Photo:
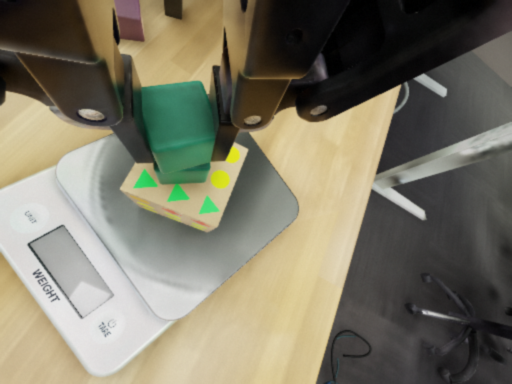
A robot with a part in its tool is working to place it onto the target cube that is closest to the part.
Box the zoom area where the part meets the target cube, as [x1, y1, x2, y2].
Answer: [110, 80, 220, 190]
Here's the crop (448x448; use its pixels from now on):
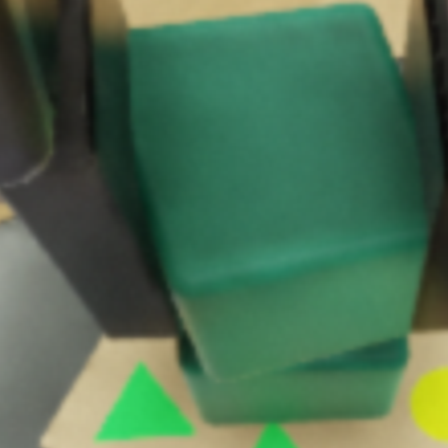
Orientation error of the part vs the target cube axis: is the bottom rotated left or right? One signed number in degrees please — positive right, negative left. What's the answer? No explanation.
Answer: 2
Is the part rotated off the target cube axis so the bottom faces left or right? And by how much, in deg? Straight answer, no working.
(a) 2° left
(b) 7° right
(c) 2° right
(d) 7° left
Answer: c
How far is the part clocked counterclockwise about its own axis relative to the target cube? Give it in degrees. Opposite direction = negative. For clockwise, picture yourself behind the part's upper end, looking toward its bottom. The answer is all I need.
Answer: 14
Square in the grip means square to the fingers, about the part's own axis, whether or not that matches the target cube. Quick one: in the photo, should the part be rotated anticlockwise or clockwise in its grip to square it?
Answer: It should be rotated clockwise in its grip.
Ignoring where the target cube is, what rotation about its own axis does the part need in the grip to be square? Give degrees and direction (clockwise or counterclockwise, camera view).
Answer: 14° clockwise
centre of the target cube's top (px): [292, 262]
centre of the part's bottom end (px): [293, 259]
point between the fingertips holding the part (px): [293, 253]
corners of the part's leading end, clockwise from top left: [143, 183], [365, 144], [435, 331], [212, 390]
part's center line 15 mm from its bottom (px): [286, 192]
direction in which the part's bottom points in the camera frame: [-0.28, 0.24, 0.93]
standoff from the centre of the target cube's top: 0.5 mm
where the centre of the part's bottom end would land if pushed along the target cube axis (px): [293, 261]
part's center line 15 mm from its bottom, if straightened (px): [292, 193]
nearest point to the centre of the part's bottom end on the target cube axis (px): [292, 260]
